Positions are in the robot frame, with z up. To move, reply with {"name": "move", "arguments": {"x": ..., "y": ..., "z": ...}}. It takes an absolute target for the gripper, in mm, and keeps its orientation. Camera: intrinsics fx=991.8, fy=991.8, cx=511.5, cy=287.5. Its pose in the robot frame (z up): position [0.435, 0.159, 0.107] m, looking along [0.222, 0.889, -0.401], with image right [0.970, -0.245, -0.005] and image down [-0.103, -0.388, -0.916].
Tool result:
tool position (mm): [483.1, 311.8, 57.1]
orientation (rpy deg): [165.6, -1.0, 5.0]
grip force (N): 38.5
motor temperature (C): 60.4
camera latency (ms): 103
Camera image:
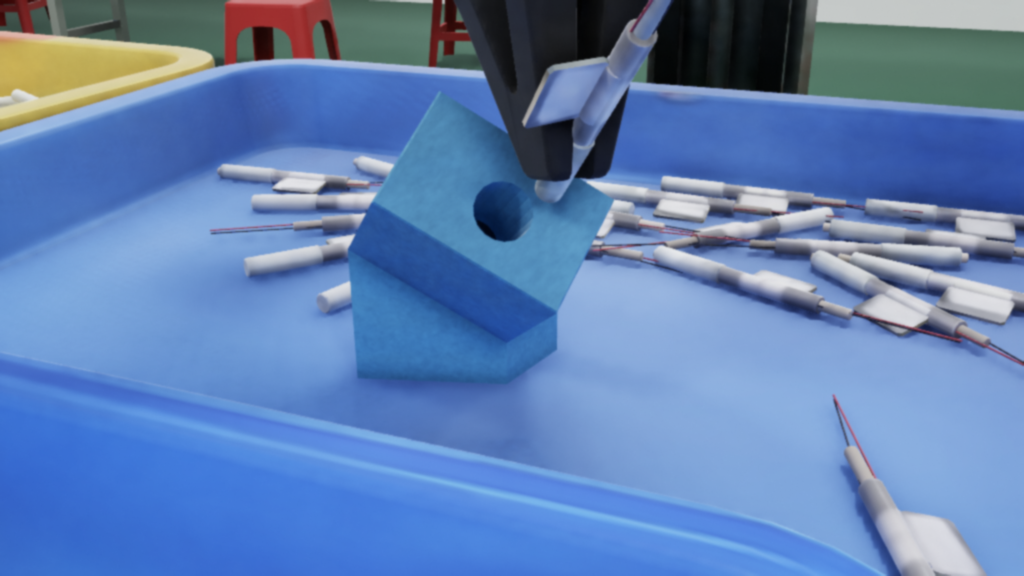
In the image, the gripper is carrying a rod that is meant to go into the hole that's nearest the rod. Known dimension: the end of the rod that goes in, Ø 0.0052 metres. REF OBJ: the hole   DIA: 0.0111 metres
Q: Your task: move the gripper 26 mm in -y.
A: {"name": "move", "arguments": {"x": 483.1, "y": 285.8, "z": 57.1}}
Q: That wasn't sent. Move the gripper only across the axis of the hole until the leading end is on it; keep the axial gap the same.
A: {"name": "move", "arguments": {"x": 475.4, "y": 309.9, "z": 55.5}}
